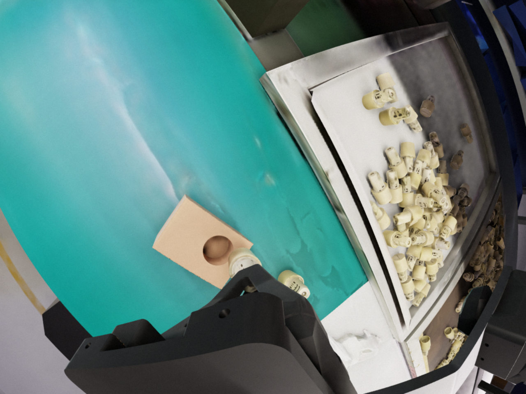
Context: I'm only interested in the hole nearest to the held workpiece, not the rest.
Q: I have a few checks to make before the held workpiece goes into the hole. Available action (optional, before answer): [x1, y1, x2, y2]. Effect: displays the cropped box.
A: [170, 180, 300, 310]
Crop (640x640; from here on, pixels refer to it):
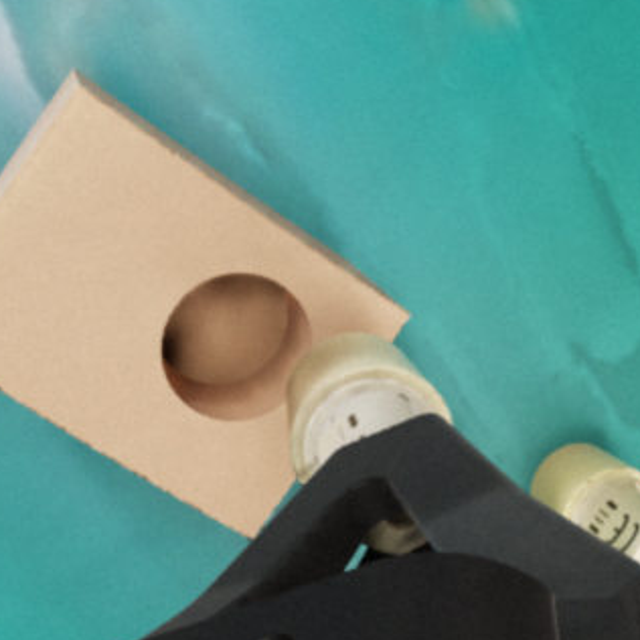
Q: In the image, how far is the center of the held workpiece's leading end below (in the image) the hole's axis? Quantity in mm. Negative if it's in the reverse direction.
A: 5.5
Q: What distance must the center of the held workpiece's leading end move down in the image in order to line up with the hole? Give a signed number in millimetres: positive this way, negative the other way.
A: -5.5
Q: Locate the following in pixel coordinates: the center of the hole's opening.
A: (237, 348)
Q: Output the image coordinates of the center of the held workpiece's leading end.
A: (351, 394)
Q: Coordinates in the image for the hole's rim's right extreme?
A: (313, 343)
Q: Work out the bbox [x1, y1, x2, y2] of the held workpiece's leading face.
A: [285, 331, 416, 455]
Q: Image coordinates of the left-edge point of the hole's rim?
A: (160, 353)
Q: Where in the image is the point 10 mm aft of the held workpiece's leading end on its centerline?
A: (361, 419)
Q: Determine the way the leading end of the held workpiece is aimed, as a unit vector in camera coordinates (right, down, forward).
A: [-0.23, -0.11, 0.97]
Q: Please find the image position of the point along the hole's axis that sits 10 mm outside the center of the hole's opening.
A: (248, 367)
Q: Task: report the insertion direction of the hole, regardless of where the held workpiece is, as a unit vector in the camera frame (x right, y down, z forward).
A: [-0.32, -0.07, 0.94]
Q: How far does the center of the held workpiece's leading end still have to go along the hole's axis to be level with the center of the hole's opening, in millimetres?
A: 10.5 mm
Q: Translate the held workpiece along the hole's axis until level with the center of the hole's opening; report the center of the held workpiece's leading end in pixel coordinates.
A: (335, 374)
